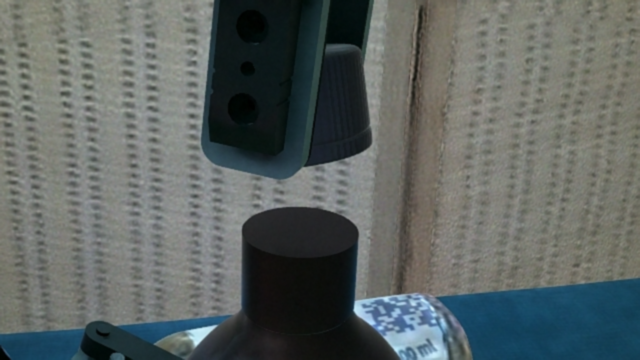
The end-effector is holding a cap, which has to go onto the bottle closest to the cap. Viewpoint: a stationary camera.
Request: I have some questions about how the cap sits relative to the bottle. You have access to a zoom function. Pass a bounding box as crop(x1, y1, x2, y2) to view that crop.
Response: crop(160, 100, 380, 320)
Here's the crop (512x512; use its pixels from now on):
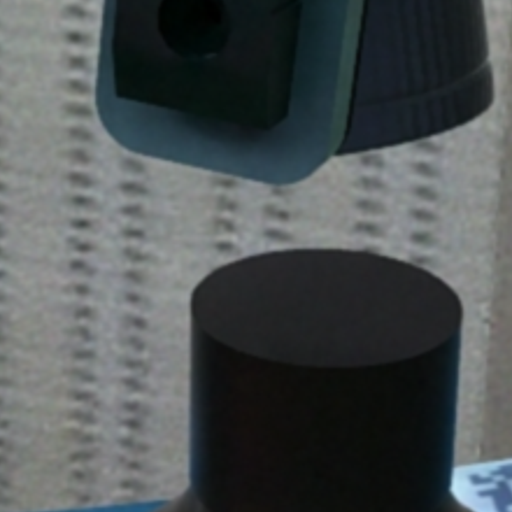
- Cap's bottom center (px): (329, 122)
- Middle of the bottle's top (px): (326, 303)
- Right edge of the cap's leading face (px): (495, 103)
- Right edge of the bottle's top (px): (463, 309)
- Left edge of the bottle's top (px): (189, 296)
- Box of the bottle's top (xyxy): [192, 246, 463, 367]
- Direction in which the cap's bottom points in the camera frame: [0.11, 0.96, 0.25]
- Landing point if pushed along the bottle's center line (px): (320, 302)
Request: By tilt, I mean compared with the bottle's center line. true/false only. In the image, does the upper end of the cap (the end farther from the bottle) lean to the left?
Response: true
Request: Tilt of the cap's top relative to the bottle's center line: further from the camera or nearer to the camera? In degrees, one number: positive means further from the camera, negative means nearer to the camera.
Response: 8
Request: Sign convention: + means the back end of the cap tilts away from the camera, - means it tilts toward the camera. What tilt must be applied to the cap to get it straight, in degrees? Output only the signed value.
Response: -8
